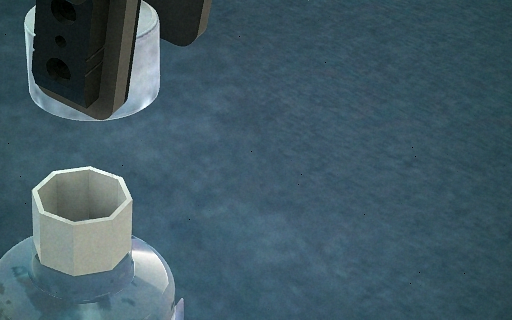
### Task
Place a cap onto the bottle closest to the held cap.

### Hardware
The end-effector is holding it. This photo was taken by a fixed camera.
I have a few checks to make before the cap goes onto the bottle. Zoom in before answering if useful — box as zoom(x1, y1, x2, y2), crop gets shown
zoom(0, 10, 300, 310)
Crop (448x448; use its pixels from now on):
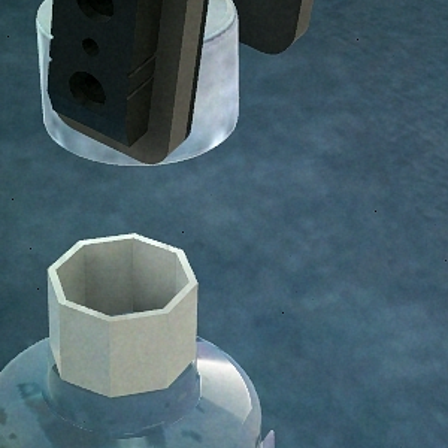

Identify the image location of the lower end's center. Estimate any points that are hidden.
(142, 122)

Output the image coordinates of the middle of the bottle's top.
(123, 274)

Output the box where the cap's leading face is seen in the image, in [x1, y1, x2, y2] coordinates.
[44, 79, 237, 169]

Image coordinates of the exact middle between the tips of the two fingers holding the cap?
(187, 46)

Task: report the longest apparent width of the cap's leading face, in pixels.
193 px

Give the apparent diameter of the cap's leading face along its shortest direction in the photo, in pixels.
90 px

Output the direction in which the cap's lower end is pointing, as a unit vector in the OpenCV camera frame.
[-0.04, 0.85, 0.52]

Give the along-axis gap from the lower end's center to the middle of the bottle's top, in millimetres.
34.0 mm

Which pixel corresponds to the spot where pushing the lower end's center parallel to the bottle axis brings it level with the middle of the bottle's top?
(139, 280)

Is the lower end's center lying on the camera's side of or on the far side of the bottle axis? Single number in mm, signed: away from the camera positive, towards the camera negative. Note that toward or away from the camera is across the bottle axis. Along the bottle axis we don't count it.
-1.6

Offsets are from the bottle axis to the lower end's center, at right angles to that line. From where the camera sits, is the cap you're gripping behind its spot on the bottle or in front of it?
In front

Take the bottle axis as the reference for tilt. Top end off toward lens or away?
away

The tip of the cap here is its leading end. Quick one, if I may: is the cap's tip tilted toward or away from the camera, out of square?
Toward

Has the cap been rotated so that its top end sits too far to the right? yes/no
no
